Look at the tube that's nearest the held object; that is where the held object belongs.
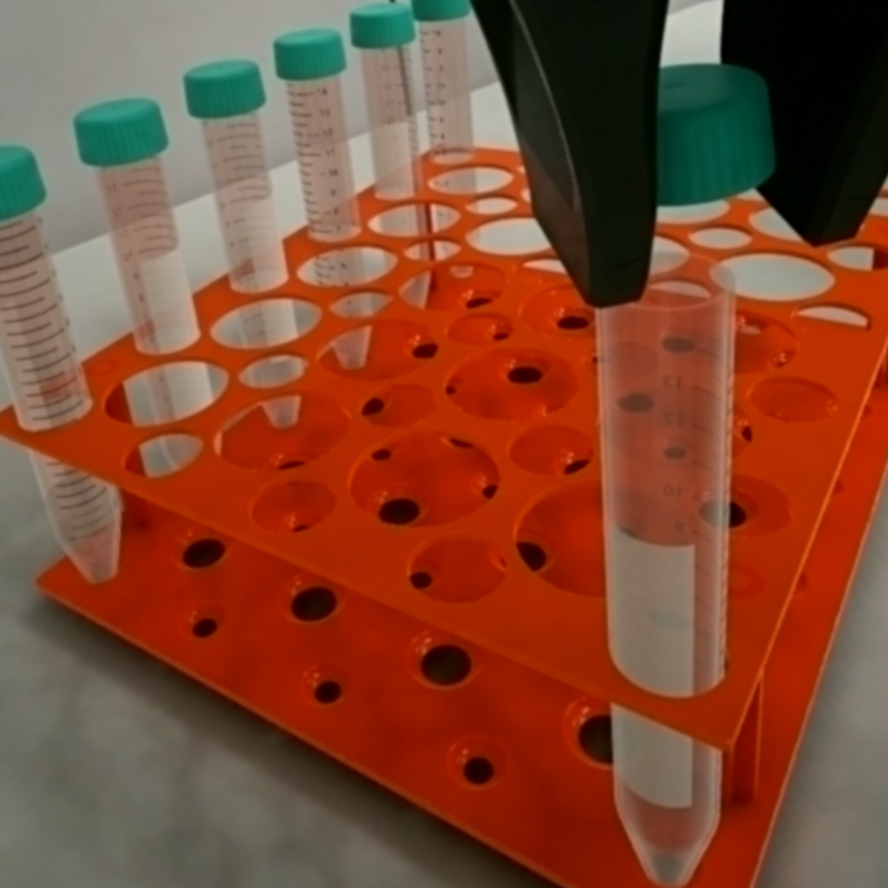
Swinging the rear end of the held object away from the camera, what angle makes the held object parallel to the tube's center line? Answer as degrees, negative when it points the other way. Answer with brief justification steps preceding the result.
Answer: Bottom at (680, 171)
10 mm back along its center line: (673, 92)
If it were straight, that would be at (680, 91)
The difference has a component of 0.6 px towards the camera
At about 2.42 px/mm, that's 0.6 / 2.42 = 0.2 mm
Its rear end leans asin(0.2 / 10) = 1° that way, so its bottom points away from the camera
=> 1
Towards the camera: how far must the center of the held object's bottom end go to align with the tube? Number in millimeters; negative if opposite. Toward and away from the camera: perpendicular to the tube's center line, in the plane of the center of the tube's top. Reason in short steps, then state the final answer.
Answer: Bottom at (680, 171), tube at (663, 278)
Gap along the axis ≈ 13.5 mm
Pushed straight on, it lands at (679, 271)
Its miss has a component of 6.8 px away from the camera
Scale that way ≈ 3.57 px/mm
Offset = 6.8 / 3.57 = 1.9 mm
=> 1.9
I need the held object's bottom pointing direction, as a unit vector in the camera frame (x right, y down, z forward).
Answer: [0.20, 0.90, 0.38]
